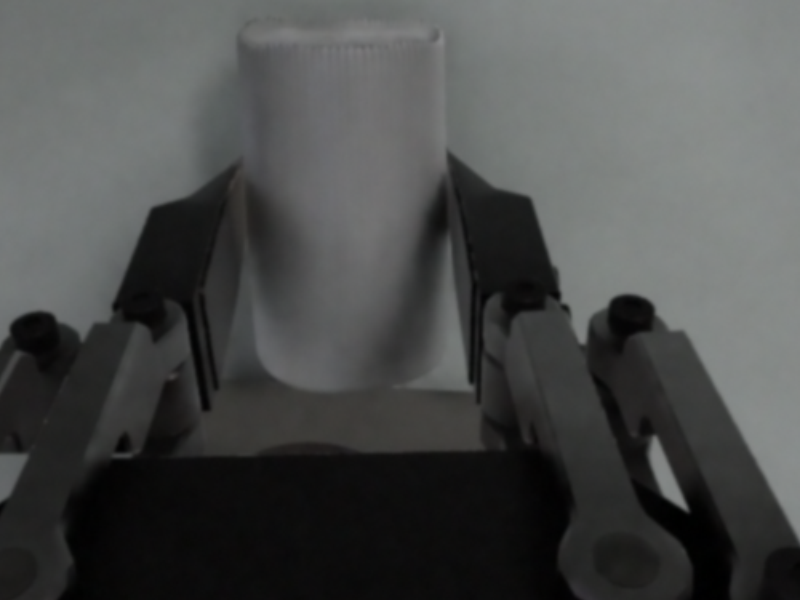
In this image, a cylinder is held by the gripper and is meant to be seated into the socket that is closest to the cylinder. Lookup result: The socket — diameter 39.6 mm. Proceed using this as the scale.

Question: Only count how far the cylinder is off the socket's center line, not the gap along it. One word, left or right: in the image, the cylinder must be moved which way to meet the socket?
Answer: left

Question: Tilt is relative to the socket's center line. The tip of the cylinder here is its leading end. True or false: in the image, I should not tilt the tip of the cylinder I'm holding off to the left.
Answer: False

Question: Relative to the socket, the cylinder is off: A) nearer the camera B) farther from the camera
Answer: B

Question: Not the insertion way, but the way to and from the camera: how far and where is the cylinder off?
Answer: 6.5 mm too far from the camera
